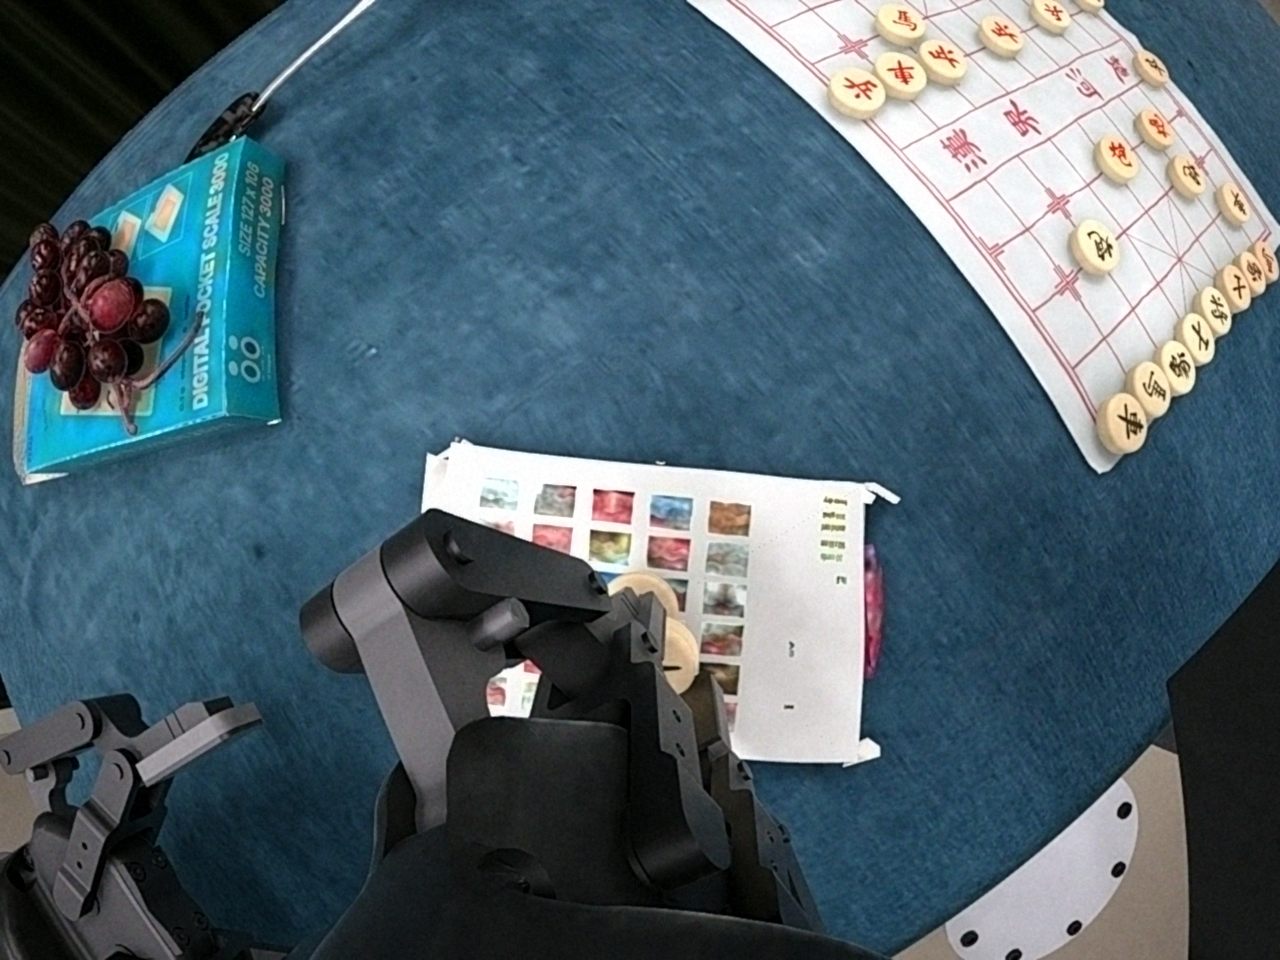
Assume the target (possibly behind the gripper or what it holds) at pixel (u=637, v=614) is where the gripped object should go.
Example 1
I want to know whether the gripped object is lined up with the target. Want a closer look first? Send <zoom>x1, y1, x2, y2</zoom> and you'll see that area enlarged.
<zoom>540, 510, 800, 770</zoom>
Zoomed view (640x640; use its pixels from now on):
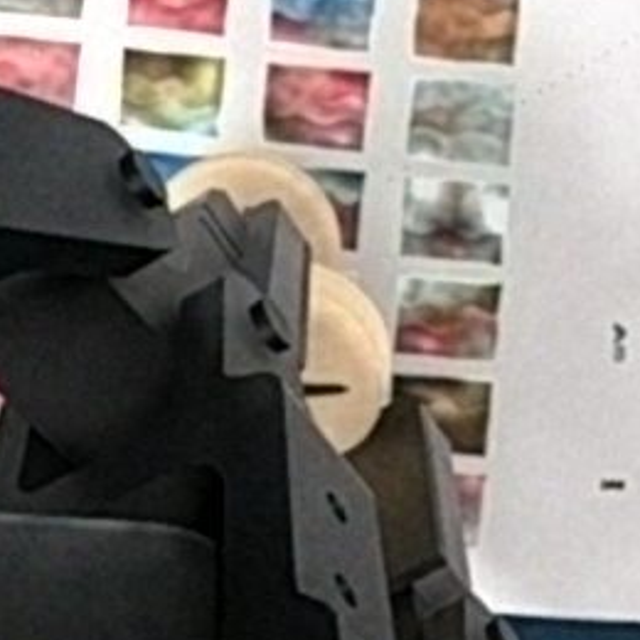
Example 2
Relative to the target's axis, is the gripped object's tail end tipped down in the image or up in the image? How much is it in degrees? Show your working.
Leading end at (287, 345)
10 mm back along its center line: (271, 387)
If it were straight, that would be at (285, 361)
The difference has a component of 27.0 px down in the image
At about 8.45 px/mm, that's 27.0 / 8.45 = 3.2 mm
Its tail end leans asin(3.2 / 10) = 19° that way, so its leading end points up in the image
Final answer: 19° down
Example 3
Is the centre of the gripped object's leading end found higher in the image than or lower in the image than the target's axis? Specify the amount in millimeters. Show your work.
Leading end at (287, 345), target at (239, 256)
Gap along the axis ≈ 6.6 mm
Pushed straight on, it lands at (288, 335)
Its miss has a component of 78.9 px down in the image
Scale that way ≈ 7.86 px/mm
Offset = 78.9 / 7.86 = 10.0 mm
Final answer: 10.0 mm lower
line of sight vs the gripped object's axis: 31°
